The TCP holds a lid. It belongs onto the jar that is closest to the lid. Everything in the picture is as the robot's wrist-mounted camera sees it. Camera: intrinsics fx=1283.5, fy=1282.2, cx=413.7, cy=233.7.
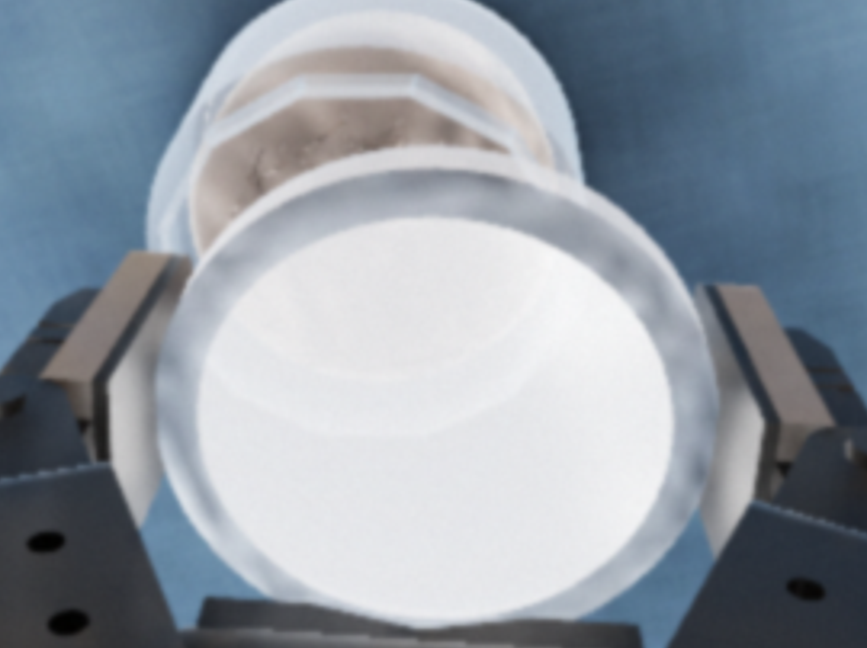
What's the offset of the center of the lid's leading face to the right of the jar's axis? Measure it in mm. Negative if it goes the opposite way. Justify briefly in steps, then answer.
Leading end at (435, 398), jar at (365, 275)
Gap along the axis ≈ 26.4 mm
Pushed straight on, it lands at (442, 279)
Its miss has a component of 77.7 px to the right
Scale that way ≈ 7.58 px/mm
Offset = 77.7 / 7.58 = 10.3 mm
=> 10.3
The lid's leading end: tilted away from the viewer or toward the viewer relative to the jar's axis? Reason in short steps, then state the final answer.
Leading end at (435, 398)
10 mm back along its center line: (431, 449)
If it were straight, that would be at (431, 454)
The difference has a component of 5.5 px toward the viewer
At about 7.4 px/mm, that's 5.5 / 7.4 = 0.7 mm
Its back end leans asin(0.7 / 10) = 4° that way, so its leading end points away from the viewer
=> Away
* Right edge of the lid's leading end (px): (704, 430)
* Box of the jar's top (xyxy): [157, 84, 571, 438]
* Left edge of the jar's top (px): (156, 251)
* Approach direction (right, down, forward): [0.05, -0.49, 0.87]
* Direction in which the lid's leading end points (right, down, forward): [0.05, -0.42, 0.91]
